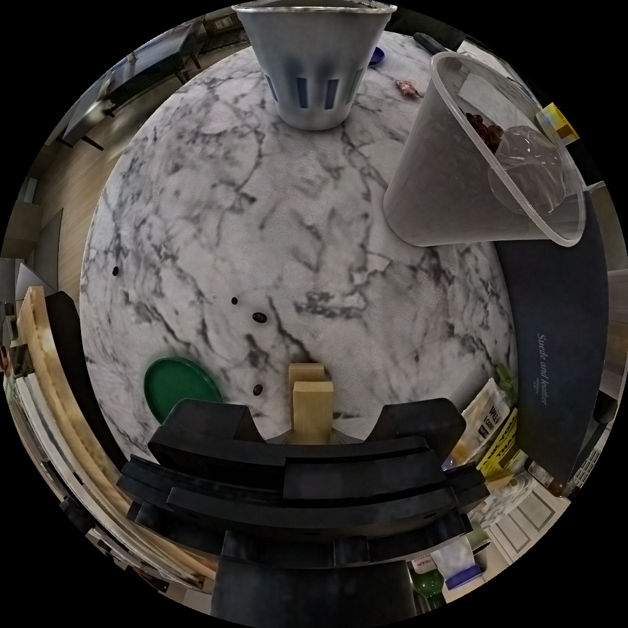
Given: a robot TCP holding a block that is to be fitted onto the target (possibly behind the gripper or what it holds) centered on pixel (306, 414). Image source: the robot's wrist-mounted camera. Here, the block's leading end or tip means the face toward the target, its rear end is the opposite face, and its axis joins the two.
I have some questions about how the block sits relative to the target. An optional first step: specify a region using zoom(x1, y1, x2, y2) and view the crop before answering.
zoom(190, 290, 380, 480)
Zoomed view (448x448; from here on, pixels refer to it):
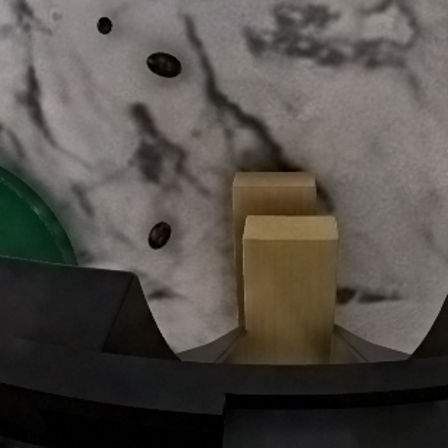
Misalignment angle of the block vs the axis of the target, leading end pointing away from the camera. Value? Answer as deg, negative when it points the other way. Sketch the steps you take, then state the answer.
If it were straight, the block would be seen about 34° from end-on
It's seen about 37° from end-on
Its rear end leans 37 - 34 = 3° farther from the camera, so its leading end points closer to the camera
Final answer: -3
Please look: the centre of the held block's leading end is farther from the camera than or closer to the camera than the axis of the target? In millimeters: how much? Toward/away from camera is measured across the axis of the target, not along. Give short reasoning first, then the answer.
Leading end at (289, 318), target at (275, 293)
Gap along the axis ≈ 7.0 mm
Pushed straight on, it lands at (289, 307)
Its miss has a component of 14.0 px farther from the camera
Scale that way ≈ 2.54 px/mm
Offset = 14.0 / 2.54 = 5.5 mm
Final answer: Farther, 5.5 mm
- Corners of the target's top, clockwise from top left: (230, 185), (317, 185), (313, 378), (240, 378)
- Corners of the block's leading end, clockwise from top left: (246, 214), (335, 215), (324, 398), (252, 397)
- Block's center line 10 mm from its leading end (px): (289, 338)
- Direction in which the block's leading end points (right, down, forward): [0.00, -0.14, 0.99]
